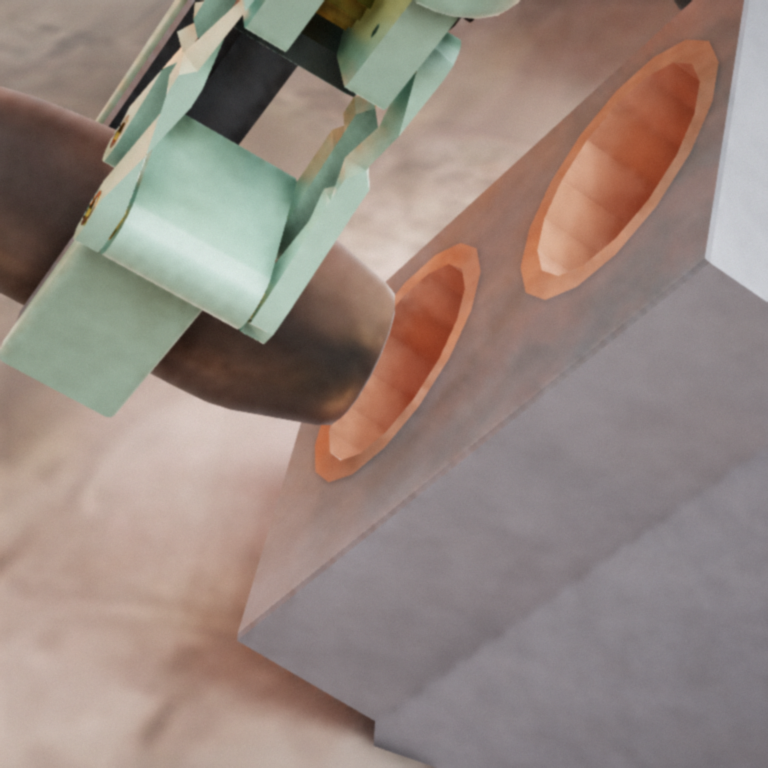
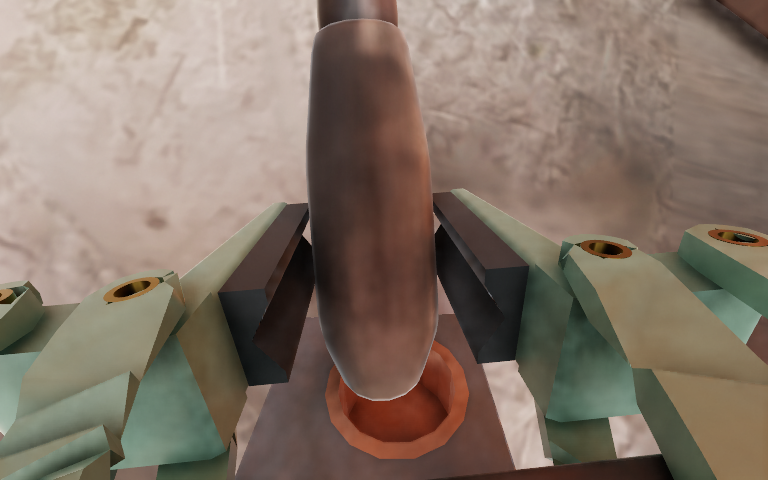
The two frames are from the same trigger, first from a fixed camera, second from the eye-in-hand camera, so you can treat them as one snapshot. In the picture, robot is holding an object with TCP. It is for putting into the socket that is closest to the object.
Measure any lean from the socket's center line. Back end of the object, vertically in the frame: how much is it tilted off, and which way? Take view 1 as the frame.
7°, down
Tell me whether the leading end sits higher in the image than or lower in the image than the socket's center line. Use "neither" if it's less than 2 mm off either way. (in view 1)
Lower
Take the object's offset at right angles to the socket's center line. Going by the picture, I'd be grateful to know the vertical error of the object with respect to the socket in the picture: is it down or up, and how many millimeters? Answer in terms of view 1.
Down, 2.9 mm
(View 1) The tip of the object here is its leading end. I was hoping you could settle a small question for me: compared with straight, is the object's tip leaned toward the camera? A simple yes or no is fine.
Yes
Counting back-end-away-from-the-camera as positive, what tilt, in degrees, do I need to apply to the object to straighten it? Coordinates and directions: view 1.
-6 degrees
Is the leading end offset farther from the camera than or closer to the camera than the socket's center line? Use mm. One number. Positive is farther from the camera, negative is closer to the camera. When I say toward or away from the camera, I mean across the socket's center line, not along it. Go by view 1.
-3.5
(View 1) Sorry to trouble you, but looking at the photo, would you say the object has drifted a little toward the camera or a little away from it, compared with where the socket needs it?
toward
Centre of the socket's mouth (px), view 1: (395, 361)
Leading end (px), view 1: (364, 360)
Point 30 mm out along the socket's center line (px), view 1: (262, 275)
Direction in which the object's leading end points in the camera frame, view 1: [0.88, 0.43, 0.20]
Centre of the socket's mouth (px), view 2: (396, 381)
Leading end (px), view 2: (382, 371)
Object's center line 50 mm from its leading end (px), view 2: (373, 238)
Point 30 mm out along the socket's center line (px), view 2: (393, 319)
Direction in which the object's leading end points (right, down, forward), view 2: [0.06, 0.94, 0.33]
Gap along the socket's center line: 6.1 mm
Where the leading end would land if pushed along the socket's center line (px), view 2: (383, 382)
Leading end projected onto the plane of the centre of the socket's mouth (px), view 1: (391, 377)
